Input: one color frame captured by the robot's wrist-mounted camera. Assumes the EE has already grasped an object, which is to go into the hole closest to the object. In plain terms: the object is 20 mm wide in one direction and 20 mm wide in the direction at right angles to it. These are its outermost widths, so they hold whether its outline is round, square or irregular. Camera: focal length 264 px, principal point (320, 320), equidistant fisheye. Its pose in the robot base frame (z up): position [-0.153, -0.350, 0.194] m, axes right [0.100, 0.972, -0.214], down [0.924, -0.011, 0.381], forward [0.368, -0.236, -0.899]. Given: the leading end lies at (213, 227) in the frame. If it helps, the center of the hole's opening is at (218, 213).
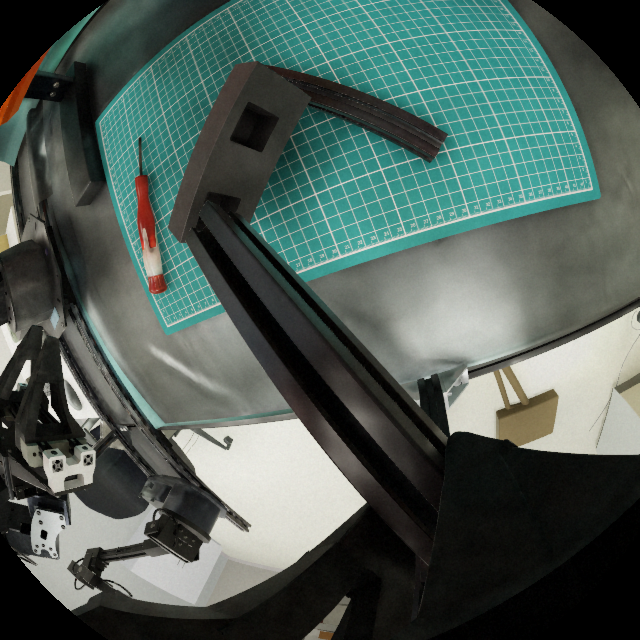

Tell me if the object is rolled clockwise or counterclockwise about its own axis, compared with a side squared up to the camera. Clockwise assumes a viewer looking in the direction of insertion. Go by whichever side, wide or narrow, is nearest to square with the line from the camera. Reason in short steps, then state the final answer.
Across its leading end, its midline runs from (202, 246) to (225, 207)
Square to the camera, that would run from (195, 241) to (231, 213)
So it's rolled about 27° counterclockwise
Final answer: counterclockwise
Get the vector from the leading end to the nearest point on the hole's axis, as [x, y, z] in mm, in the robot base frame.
[5.0, 5.8, -15.4]
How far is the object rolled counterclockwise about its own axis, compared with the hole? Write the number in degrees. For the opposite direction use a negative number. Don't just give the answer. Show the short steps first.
Across its leading end, its midline runs from (202, 246) to (225, 207)
Matched to the hole, that would run from (205, 246) to (221, 206)
So it's rolled about 10° clockwise
Final answer: -10
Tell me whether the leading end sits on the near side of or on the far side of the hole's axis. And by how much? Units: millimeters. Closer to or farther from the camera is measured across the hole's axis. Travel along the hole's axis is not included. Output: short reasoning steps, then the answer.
Leading end at (213, 227), hole at (218, 213)
Gap along the axis ≈ 26.8 mm
Pushed straight in, it lands at (191, 207)
Its miss has a component of 24.3 px to the near side
Scale that way ≈ 1.52 px/mm
Offset = 24.3 / 1.52 = 16.0 mm
Final answer: near side, 16.0 mm
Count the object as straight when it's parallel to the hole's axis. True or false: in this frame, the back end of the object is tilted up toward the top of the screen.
False
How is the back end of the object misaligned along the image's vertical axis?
Tilted down
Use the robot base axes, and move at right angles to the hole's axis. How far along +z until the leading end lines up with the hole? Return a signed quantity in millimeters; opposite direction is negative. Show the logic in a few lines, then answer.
Move toward the bottom of the picture ≈ -6.6 mm, along [0.65, -0.65, 0.40]
Move to the far side ≈ 15.9 mm, along [0.59, 0.09, -0.80]
z: -6.6 × 0.4 + 15.9 × -0.8 = -15.4 mm
Final answer: -15.4
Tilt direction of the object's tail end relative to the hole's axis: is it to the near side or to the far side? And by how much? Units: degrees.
near side, 1°
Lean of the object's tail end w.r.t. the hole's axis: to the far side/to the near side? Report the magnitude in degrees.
near side, 1°
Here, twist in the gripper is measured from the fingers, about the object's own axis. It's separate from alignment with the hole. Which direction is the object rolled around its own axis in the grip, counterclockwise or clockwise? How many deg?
counterclockwise, 1°
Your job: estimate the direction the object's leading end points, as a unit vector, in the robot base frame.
[-0.54, -0.68, -0.50]
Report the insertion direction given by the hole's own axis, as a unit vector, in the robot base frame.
[-0.48, -0.75, -0.44]
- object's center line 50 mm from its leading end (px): (269, 301)
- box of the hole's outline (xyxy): [194, 191, 241, 233]
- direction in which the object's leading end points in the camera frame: [-0.60, -0.68, 0.41]
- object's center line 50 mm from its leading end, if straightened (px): (283, 289)
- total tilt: 6°
